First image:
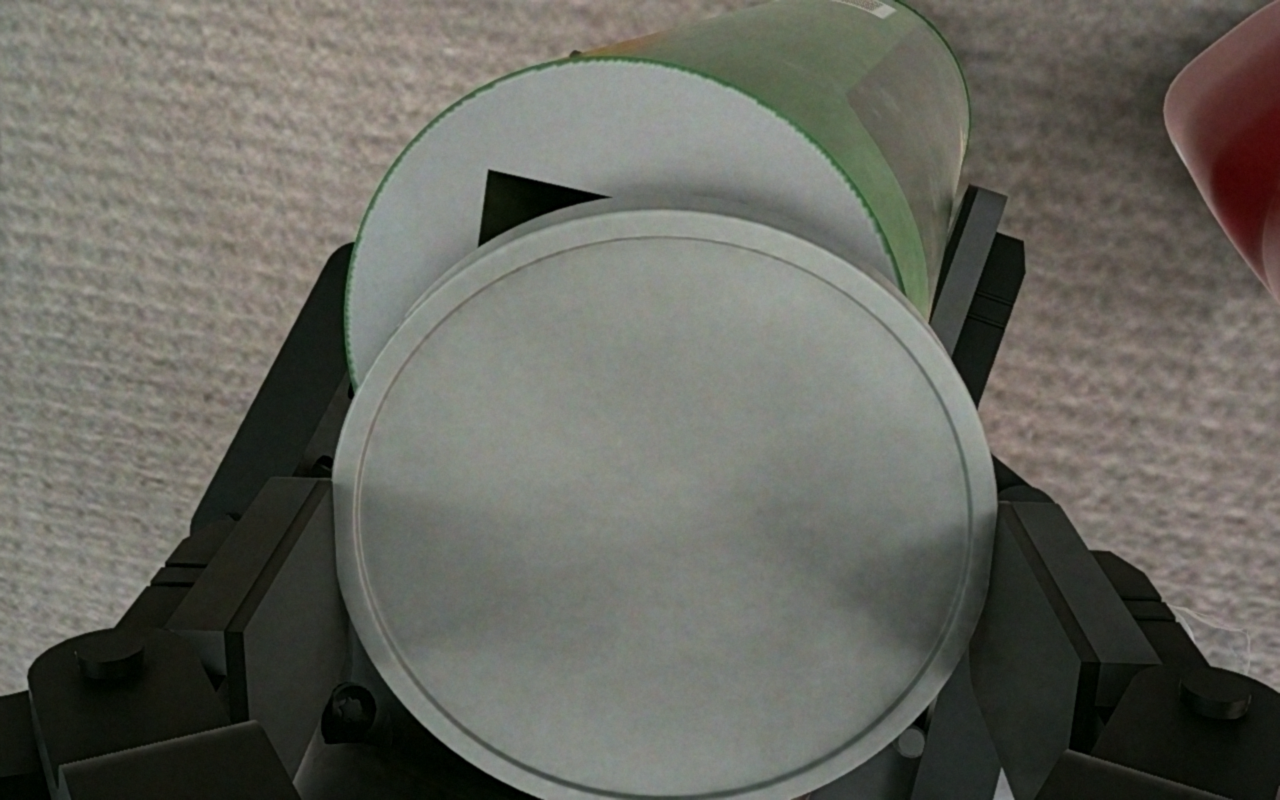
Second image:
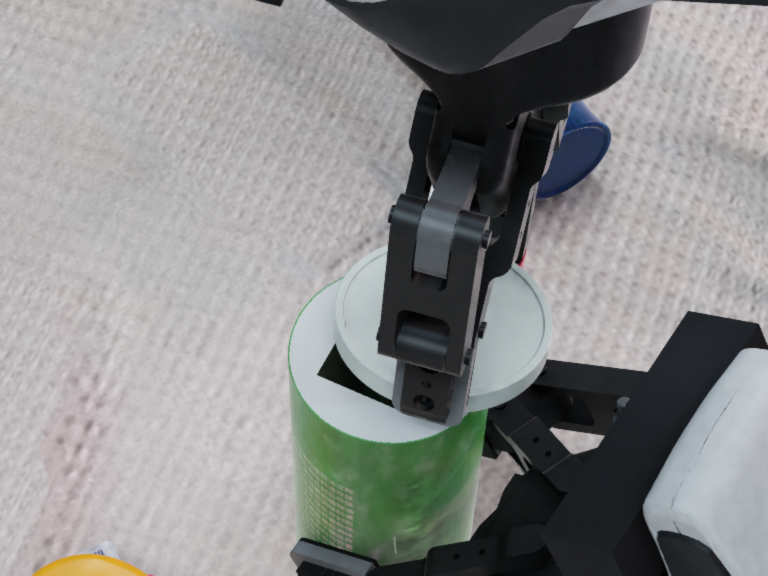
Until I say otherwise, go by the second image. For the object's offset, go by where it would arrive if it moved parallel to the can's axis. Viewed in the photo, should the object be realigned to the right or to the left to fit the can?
Left
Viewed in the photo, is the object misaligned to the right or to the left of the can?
Right
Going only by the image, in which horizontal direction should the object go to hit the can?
Leftward
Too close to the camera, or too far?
Too far.
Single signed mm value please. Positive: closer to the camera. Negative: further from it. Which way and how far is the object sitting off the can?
-4
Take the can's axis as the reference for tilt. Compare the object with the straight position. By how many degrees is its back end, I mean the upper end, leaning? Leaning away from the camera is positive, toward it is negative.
+11.3°
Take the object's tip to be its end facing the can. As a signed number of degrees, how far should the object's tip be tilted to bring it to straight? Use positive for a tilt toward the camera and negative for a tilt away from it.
-11.3°
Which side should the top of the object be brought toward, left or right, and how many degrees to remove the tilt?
Left, 2.7°
